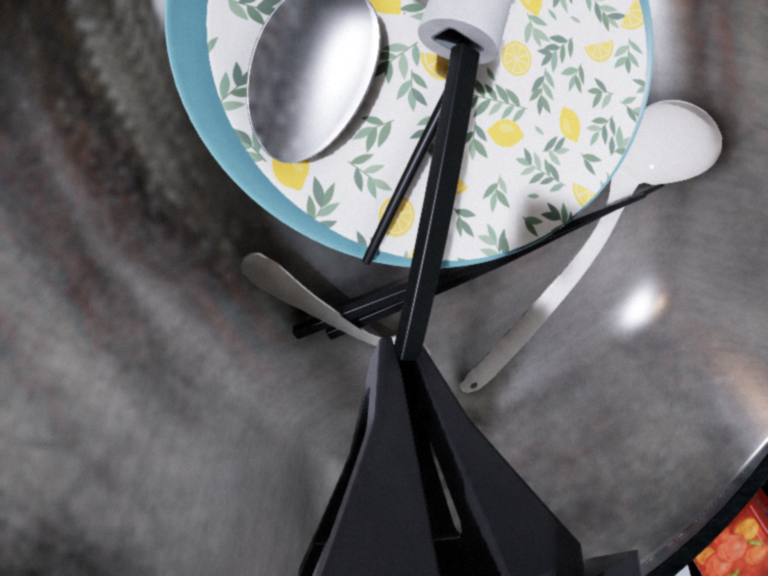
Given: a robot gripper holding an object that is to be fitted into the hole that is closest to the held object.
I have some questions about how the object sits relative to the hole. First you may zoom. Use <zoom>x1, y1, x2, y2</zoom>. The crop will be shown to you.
<zoom>400, 0, 550, 150</zoom>
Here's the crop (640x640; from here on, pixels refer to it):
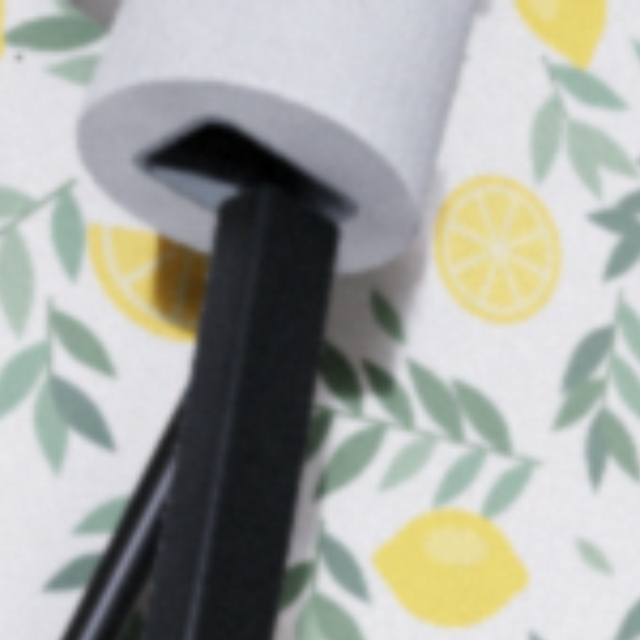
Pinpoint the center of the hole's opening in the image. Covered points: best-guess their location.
(244, 183)
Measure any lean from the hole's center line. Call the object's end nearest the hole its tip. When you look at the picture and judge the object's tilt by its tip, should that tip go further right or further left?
The tip should go further right.
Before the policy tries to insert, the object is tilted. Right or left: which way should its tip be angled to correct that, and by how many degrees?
Right, 6.7 degrees
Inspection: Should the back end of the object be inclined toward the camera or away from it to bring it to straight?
The back end should be inclined 3.4° toward the camera.
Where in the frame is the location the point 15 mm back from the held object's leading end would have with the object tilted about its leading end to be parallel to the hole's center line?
(223, 394)
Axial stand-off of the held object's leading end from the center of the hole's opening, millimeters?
1 mm
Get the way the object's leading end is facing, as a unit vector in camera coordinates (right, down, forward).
[0.18, -0.96, -0.23]
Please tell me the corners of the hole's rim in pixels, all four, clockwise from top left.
(135, 163), (216, 117), (356, 208), (268, 243)
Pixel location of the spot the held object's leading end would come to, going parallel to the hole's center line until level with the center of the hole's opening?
(286, 193)
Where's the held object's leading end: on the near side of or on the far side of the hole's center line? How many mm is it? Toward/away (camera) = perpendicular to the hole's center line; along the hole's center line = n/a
0 mm
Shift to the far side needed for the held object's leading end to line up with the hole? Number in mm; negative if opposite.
0
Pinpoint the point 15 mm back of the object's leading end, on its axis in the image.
(248, 406)
